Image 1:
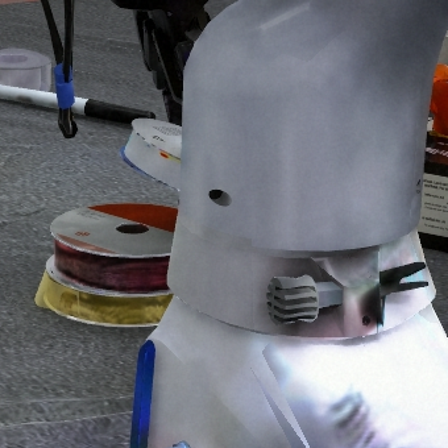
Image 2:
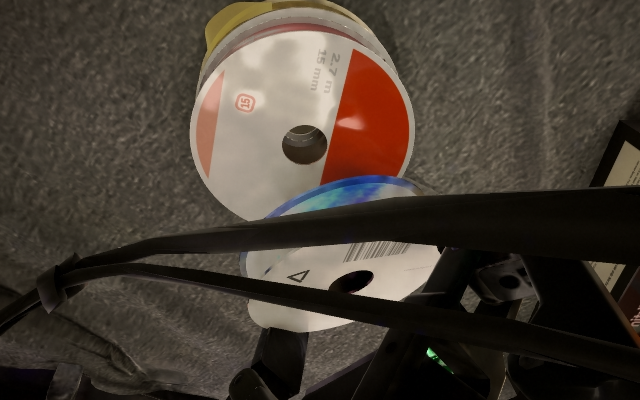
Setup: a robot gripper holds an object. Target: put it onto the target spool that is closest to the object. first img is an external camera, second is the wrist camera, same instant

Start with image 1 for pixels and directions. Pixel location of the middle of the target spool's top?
[132, 227]

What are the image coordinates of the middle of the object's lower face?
[183, 177]

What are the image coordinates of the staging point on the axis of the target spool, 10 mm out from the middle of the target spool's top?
[132, 212]

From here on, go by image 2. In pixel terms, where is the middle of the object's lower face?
[336, 242]

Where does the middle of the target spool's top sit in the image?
[304, 146]

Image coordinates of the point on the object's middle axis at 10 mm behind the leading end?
[344, 262]

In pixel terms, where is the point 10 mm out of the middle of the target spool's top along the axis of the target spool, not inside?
[306, 157]

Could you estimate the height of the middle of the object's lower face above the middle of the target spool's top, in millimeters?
33.7

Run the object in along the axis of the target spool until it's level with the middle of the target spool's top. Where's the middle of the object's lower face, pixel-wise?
[327, 197]

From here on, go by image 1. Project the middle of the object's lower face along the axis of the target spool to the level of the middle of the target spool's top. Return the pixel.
[181, 230]

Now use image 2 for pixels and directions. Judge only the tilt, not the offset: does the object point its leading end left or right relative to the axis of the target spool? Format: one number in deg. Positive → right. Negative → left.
-10

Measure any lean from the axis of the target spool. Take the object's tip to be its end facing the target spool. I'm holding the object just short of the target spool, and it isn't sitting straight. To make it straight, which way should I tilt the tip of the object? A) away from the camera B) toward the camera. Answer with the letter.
A

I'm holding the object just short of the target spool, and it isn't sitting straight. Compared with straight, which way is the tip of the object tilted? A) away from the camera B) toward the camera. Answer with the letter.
B

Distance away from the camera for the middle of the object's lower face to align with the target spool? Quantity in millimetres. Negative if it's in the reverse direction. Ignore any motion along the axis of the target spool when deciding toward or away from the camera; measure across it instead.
-29.1

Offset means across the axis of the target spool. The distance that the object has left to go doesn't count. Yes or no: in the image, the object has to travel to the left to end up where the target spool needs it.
Yes

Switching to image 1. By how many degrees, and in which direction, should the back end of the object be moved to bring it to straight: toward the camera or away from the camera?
4°, toward the camera
